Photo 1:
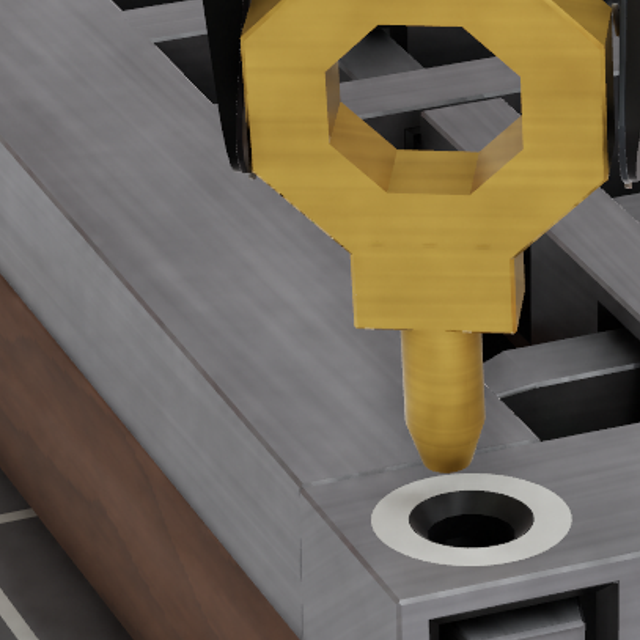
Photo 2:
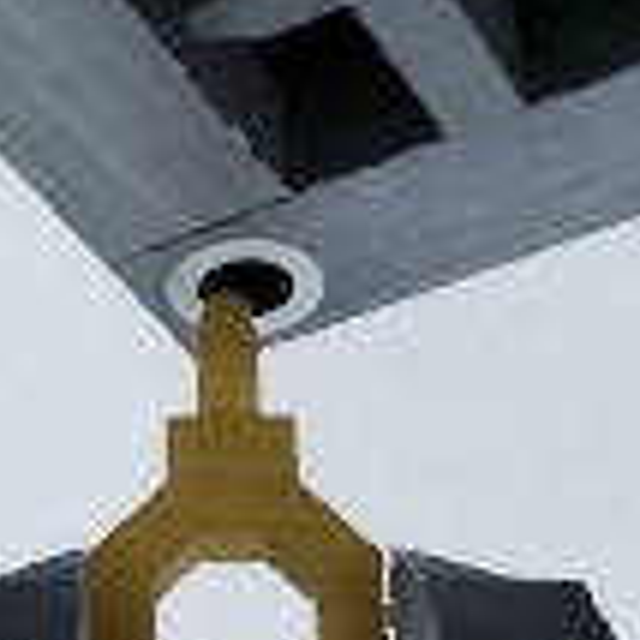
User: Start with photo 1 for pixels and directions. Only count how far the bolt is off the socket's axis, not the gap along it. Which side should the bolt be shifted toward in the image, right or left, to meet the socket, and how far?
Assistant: Right, 1.8 mm
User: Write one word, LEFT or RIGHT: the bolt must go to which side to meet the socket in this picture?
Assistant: RIGHT
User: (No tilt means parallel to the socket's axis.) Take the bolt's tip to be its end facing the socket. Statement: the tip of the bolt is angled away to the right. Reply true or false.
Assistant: true
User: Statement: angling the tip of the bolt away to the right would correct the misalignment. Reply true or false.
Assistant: false
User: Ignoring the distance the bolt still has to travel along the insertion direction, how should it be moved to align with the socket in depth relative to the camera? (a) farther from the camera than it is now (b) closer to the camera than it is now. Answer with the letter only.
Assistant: b
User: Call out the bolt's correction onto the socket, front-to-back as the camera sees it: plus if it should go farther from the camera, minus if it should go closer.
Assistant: -3.0 mm
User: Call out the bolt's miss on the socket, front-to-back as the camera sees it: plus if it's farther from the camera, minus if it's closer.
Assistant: +3.0 mm
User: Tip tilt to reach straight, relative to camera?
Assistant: 7.6° toward the camera.
